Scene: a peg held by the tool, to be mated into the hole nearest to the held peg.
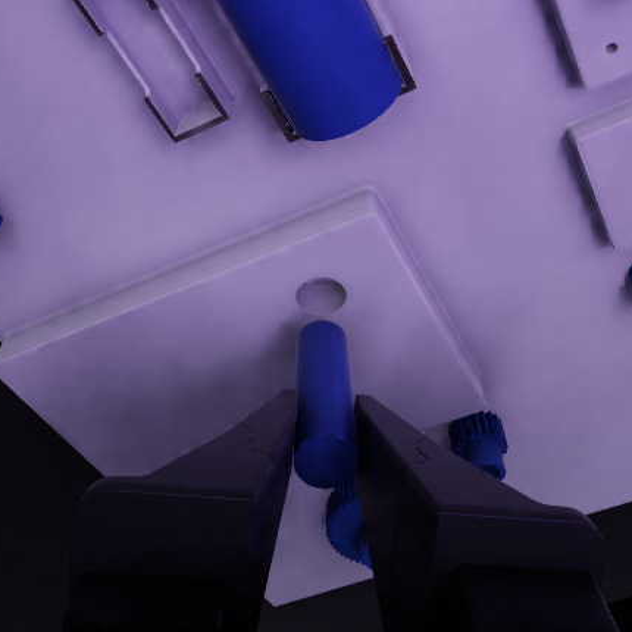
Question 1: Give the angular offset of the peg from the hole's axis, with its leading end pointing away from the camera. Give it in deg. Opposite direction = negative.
15

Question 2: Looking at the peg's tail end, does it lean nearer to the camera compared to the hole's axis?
yes

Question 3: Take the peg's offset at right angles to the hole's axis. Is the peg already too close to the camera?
No
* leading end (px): [321, 341]
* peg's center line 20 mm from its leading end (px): [323, 383]
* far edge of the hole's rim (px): [321, 315]
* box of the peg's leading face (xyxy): [296, 319, 346, 364]
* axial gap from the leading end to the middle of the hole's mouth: 16 mm
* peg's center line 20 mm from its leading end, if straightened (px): [323, 398]
